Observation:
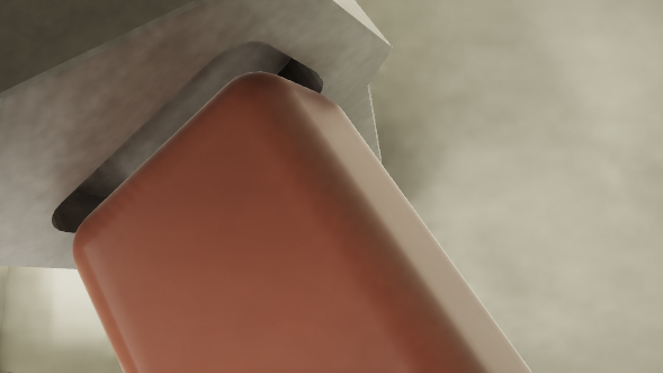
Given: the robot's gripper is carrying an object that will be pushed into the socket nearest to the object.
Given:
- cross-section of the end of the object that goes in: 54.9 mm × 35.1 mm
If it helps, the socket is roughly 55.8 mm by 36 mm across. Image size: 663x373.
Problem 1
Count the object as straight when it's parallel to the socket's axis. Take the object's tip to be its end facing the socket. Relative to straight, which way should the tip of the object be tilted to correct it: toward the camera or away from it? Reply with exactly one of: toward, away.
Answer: away
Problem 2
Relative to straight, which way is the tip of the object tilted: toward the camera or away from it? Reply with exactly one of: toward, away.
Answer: toward
